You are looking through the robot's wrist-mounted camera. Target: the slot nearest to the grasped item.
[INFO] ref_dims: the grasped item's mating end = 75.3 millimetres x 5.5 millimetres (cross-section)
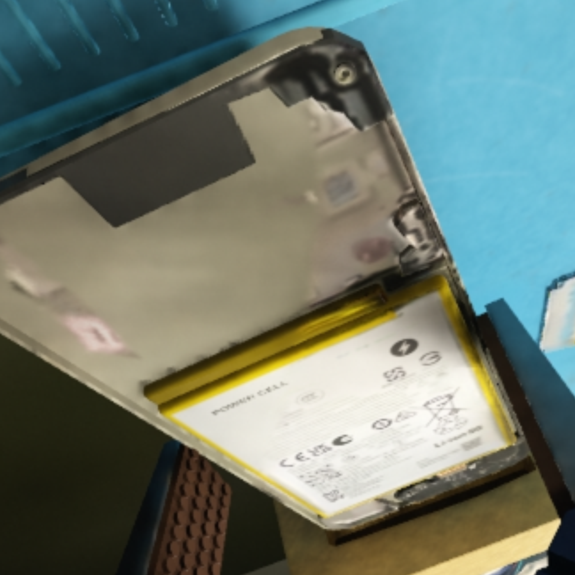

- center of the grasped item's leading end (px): x=429, y=492
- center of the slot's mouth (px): x=431, y=500
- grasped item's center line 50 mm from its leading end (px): x=383, y=440
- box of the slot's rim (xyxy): [328, 456, 531, 543]
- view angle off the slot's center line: 19°
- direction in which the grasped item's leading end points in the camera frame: [0.33, 0.51, 0.80]
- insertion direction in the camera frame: [0.16, 0.55, 0.82]
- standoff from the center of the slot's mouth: 8.8 mm
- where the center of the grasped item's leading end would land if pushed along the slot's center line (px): x=431, y=500
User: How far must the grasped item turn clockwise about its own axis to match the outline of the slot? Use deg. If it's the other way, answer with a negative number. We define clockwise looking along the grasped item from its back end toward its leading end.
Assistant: -3
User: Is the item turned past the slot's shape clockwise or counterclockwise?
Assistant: clockwise
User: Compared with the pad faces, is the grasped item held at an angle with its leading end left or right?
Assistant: left
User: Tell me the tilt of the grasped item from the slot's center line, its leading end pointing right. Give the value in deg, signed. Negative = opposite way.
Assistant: 10
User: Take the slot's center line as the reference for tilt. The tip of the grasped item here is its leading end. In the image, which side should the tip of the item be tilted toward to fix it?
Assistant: Left
